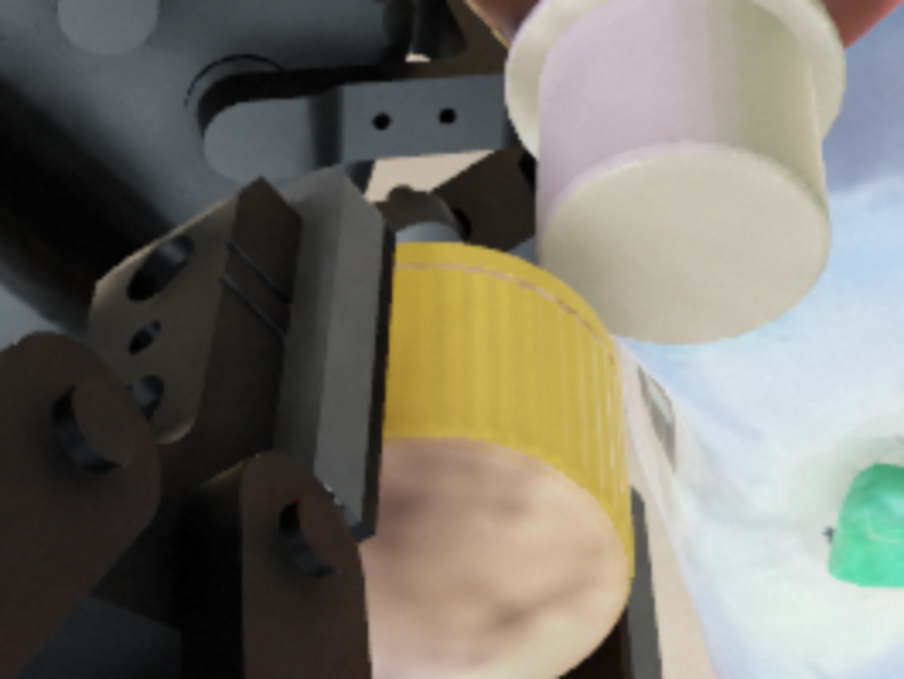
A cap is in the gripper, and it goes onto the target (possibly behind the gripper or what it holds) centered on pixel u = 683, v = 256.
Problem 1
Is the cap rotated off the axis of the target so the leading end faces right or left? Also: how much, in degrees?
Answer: 2.2° left
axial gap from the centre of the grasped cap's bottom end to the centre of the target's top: 10.9 mm

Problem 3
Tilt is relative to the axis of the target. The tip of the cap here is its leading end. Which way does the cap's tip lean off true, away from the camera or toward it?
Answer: Away

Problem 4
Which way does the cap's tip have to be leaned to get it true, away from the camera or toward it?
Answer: Toward
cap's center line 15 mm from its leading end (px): (429, 516)
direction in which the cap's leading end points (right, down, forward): [0.00, -0.62, 0.78]
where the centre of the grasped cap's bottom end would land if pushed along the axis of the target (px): (439, 293)
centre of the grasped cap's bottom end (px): (433, 389)

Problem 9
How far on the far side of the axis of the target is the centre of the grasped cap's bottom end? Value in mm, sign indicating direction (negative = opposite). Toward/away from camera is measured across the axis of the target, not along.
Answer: 5.1

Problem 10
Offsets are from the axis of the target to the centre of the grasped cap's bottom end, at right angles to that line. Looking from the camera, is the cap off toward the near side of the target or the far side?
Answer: Far side
